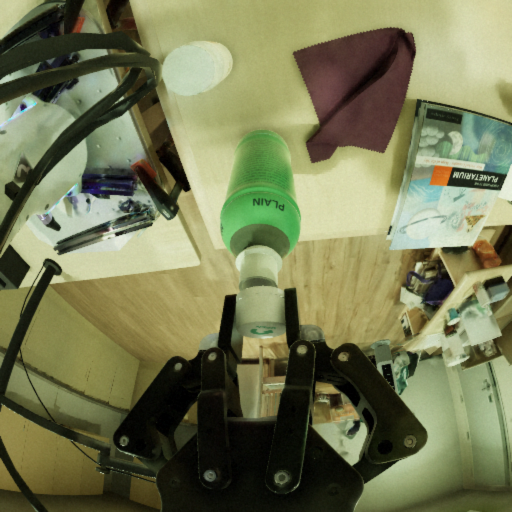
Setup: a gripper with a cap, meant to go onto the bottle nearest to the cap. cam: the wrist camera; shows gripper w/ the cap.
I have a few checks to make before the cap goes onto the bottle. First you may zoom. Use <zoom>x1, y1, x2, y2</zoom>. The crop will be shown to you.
<zoom>200, 230, 320, 350</zoom>
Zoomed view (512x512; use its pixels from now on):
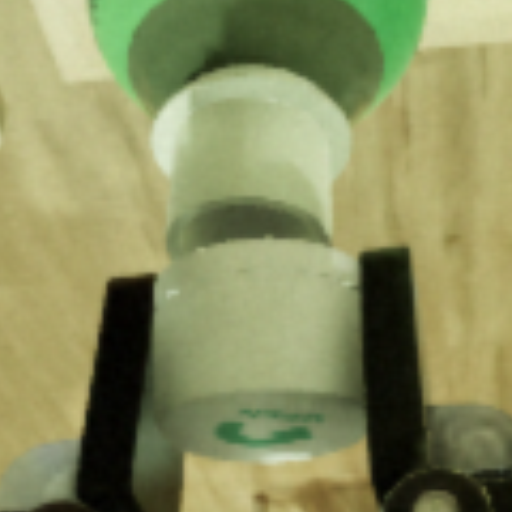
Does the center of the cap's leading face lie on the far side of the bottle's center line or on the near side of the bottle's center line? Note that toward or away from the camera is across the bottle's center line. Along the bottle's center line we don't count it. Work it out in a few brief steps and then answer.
Leading end at [262, 291], bottle at [248, 248]
Gap along the axis ≈ 11.2 mm
Pushed straight on, it lands at [264, 227]
Its miss has a component of 21.0 px to the near side
Scale that way ≈ 3.92 px/mm
Offset = 21.0 / 3.92 = 5.4 mm
Answer: Near side
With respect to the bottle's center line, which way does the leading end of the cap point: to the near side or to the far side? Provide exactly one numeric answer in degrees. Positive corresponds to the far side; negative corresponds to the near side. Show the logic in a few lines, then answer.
If it were straight, the cap would be seen about 57° from end-on
It's seen about 63° from end-on
Its tail end leans 63 - 57 = 6° to the far side, so its leading end points to the near side
Answer: -6
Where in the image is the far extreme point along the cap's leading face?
[260, 337]
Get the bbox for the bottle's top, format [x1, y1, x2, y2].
[164, 197, 331, 293]
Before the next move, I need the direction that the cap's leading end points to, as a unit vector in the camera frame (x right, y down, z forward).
[-0.02, -0.80, 0.60]
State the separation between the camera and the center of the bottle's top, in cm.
16.2 cm
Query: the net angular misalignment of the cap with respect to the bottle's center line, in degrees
6°
